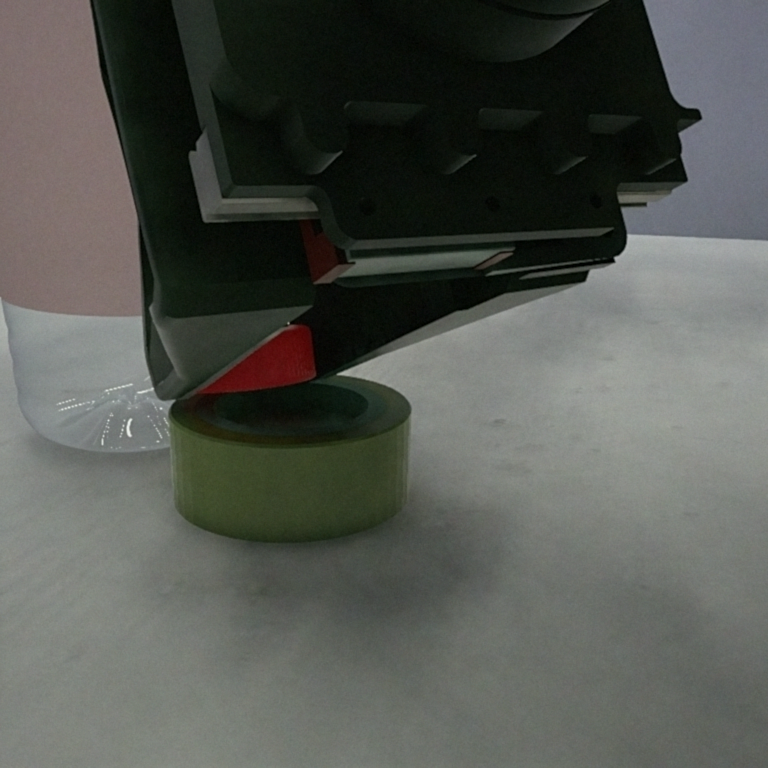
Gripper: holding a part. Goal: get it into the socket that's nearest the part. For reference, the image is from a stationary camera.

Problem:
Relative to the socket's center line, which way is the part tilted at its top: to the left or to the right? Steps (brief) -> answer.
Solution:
Leading end at (246,382)
10 mm back along its center line: (241,337)
If it were straight, that would be at (245,338)
The difference has a component of 3.5 px to the left
At about 4.55 px/mm, that's 3.5 / 4.55 = 0.8 mm
Its top leans asin(0.8 / 10) = 5° that way, so its leading end points to the right
=> left
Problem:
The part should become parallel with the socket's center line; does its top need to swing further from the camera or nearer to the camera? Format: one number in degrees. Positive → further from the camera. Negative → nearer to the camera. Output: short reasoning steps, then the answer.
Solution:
Leading end at (246,382)
10 mm back along its center line: (241,337)
If it were straight, that would be at (245,338)
The difference has a component of 1.7 px further from the camera
At about 1.02 px/mm, that's 1.7 / 1.02 = 1.7 mm
Its top leans asin(1.7 / 10) = 10° that way, so its leading end points nearer to the camera
=> -10
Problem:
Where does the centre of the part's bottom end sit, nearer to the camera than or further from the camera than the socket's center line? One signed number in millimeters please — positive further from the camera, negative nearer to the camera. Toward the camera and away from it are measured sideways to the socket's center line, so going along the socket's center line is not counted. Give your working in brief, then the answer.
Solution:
Leading end at (246,382), socket at (291,403)
Gap along the axis ≈ 4.2 mm
Pushed straight in, it lands at (246,399)
Its miss has a component of 4.9 px further from the camera
Scale that way ≈ 1.33 px/mm
Offset = 4.9 / 1.33 = 3.7 mm
=> 3.7
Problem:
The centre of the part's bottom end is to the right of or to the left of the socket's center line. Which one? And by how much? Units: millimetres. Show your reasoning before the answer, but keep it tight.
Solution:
Leading end at (246,382), socket at (291,403)
Gap along the axis ≈ 4.2 mm
Pushed straight in, it lands at (246,399)
Its miss has a component of 44.8 px to the left
Scale that way ≈ 4.48 px/mm
Offset = 44.8 / 4.48 = 10.0 mm
=> left, 10.0 mm
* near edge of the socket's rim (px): (294,429)
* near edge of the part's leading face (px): (243,390)
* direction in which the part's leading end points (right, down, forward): [0.08, 0.99, 0.13]
